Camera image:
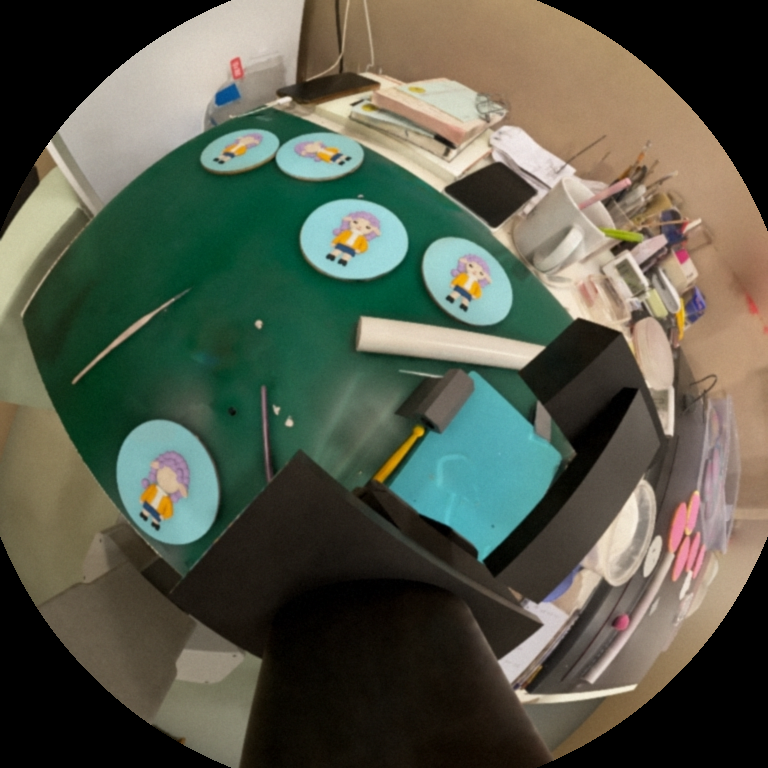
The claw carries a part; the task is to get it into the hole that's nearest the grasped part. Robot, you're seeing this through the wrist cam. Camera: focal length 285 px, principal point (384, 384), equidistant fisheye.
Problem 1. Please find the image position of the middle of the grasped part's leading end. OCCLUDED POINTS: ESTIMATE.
(421, 425)

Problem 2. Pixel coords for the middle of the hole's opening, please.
(427, 423)

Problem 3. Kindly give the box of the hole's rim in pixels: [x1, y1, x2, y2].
[420, 417, 434, 429]

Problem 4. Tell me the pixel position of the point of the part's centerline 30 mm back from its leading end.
(390, 464)

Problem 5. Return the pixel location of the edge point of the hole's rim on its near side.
(429, 421)

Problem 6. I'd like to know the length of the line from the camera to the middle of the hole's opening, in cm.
17.8 cm

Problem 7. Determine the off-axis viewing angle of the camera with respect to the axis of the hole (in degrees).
74 degrees

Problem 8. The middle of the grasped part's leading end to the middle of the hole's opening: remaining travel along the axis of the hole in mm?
4.8 mm

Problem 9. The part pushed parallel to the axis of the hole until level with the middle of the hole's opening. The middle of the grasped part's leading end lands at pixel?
(426, 419)

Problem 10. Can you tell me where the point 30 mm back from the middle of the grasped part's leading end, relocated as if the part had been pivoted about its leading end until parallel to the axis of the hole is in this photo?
(389, 464)

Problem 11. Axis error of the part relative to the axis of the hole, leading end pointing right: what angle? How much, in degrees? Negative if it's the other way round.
0
